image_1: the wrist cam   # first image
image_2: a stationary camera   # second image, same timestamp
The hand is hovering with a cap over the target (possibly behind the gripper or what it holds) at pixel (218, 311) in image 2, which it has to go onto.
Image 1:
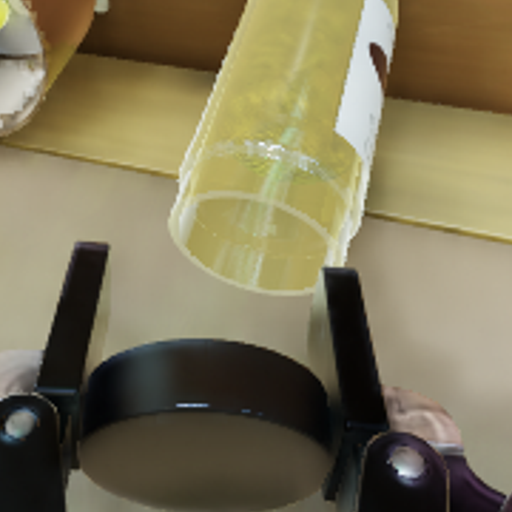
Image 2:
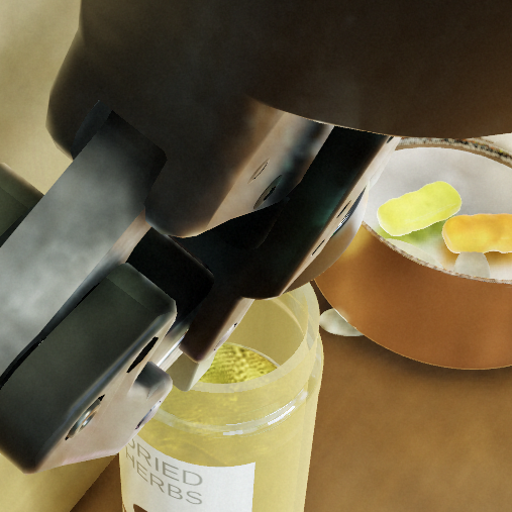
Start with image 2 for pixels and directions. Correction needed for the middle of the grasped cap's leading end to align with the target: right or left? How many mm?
2.5 mm left

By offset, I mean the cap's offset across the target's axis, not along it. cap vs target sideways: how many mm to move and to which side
2.5 mm, left

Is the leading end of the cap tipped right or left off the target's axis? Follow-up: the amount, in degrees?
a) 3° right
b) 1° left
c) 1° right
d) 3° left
a

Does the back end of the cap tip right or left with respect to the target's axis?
Left

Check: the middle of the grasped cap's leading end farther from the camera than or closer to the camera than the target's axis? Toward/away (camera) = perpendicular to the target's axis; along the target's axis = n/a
Closer

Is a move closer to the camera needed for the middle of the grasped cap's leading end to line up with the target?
No

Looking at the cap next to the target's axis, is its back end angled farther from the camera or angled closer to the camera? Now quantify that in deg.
17° closer

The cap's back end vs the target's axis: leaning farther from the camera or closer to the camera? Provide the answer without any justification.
Closer
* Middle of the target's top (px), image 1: [253, 247]
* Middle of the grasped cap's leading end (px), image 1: [204, 402]
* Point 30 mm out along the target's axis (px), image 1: [215, 376]
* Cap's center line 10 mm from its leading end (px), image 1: [203, 457]
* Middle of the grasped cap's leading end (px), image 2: [236, 183]
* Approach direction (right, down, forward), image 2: [0.06, 0.67, 0.74]
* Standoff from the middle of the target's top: 36.3 mm
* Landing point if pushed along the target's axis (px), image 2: [231, 316]
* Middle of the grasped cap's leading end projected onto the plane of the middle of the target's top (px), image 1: [252, 239]

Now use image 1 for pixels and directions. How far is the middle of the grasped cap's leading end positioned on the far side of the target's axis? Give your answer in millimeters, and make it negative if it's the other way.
-2.7
